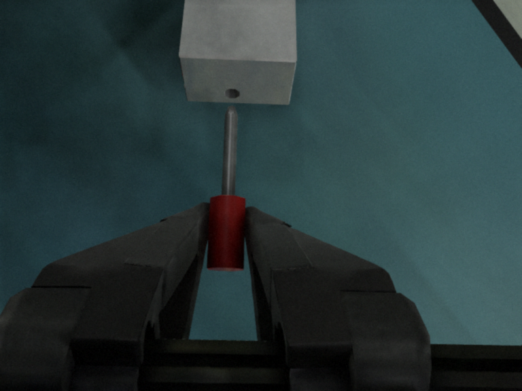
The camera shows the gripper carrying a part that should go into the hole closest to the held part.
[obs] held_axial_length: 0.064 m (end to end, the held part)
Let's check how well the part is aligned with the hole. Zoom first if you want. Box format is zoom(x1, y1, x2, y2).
zoom(160, 50, 330, 220)
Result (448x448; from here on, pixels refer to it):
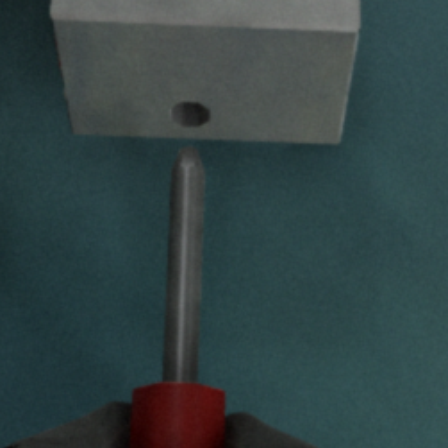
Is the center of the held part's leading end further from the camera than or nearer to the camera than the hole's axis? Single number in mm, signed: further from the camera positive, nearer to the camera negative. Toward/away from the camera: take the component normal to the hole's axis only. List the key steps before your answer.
Leading end at (188, 149), hole at (189, 114)
Gap along the axis ≈ 11.4 mm
Pushed straight in, it lands at (191, 87)
Its miss has a component of 27.5 px nearer to the camera
Scale that way ≈ 3.96 px/mm
Offset = 27.5 / 3.96 = 6.9 mm
So: -6.9
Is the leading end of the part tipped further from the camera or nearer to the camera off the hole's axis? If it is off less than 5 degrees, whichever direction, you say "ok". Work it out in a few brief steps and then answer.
Leading end at (188, 149)
30 mm back along its center line: (181, 339)
If it were straight, that would be at (180, 328)
The difference has a component of 13.7 px further from the camera
At about 3.09 px/mm, that's 13.7 / 3.09 = 4.4 mm
Its tail end leans asin(4.4 / 30) = 8° that way, so its leading end points nearer to the camera
So: nearer
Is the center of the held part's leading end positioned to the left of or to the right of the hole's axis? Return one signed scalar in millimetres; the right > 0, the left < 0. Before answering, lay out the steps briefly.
Leading end at (188, 149), hole at (189, 114)
Gap along the axis ≈ 11.4 mm
Pushed straight in, it lands at (191, 87)
Its miss has a component of 0.6 px to the right
Scale that way ≈ 6.37 px/mm
Offset = 0.6 / 6.37 = 0.1 mm
So: 0.1
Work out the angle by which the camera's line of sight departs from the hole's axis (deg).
53 degrees
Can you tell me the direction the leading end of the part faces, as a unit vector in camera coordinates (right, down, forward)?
[0.02, -0.97, 0.26]
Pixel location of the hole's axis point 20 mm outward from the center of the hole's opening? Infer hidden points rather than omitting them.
(184, 222)
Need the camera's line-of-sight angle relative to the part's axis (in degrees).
64 degrees
